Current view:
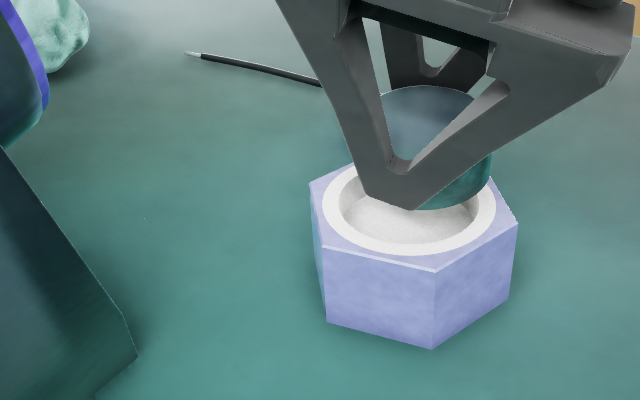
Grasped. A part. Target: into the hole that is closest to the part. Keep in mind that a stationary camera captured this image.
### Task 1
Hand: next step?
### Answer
Swing the part's tail end 7° further from the camera, pivoting on its lower end. Shift the part 4 mm to the left and 10 mm nearer to the camera. Then guide it straight in.
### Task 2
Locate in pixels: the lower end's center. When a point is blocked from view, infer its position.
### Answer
[423, 165]
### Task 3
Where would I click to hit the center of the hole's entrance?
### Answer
[407, 200]
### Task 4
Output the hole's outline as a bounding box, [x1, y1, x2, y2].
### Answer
[338, 163, 479, 244]
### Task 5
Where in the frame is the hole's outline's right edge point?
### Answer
[479, 202]
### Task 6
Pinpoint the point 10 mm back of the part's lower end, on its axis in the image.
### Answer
[423, 137]
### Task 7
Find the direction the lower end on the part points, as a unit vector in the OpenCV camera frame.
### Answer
[0.09, 0.74, 0.67]
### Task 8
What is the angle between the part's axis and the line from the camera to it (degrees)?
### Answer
51
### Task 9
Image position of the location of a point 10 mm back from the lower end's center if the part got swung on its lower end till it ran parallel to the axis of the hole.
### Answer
[424, 135]
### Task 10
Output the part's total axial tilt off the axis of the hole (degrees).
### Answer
7
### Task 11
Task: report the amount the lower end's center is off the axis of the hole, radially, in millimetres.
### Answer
11
